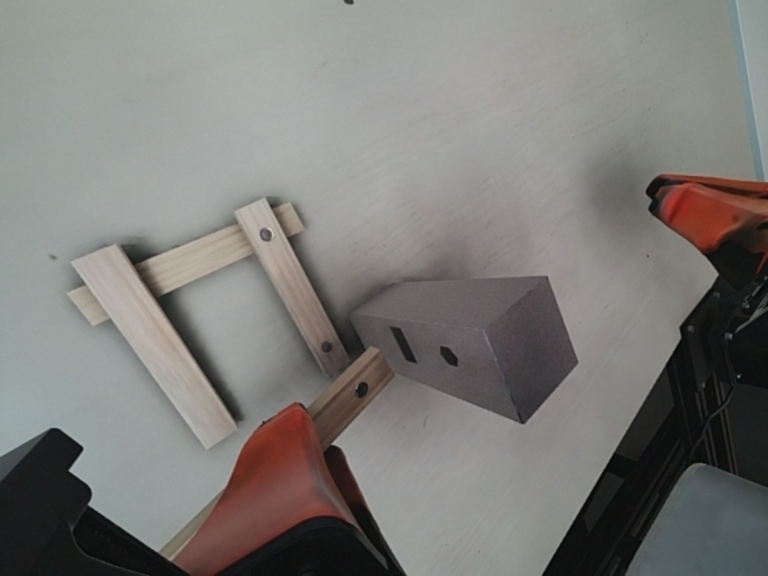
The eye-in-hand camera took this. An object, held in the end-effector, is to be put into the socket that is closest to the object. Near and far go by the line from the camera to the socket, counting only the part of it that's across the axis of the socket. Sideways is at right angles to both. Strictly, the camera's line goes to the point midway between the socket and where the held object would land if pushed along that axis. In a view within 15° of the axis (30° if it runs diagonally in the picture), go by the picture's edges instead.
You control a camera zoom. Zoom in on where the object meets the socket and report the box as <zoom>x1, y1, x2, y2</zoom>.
<zoom>240, 240, 450, 450</zoom>
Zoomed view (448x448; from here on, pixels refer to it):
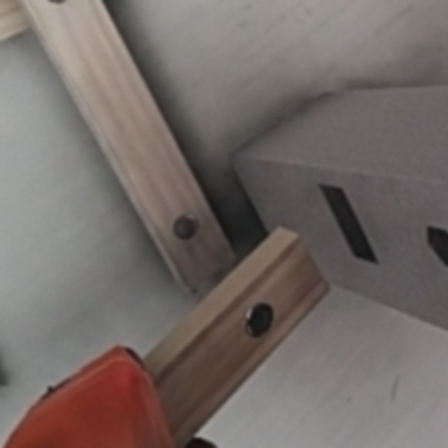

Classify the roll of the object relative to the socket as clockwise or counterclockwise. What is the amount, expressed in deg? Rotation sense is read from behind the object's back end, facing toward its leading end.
Clockwise, 11.0°

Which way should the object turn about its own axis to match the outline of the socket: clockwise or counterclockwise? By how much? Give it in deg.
Counterclockwise, 11.0°

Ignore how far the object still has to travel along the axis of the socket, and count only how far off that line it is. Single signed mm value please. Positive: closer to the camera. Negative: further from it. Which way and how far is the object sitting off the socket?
3.0

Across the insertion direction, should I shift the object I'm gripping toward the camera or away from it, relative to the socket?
I should shift it away from the camera.

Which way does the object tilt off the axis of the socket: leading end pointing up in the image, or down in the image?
Up
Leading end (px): [305, 257]
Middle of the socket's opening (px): [348, 223]
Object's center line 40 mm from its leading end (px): [174, 392]
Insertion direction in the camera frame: [0.76, -0.48, 0.43]
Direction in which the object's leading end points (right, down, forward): [0.67, -0.59, 0.44]
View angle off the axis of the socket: 67.2°
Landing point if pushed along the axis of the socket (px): [353, 221]
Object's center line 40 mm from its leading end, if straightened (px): [157, 369]
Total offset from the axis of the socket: 3.0 mm
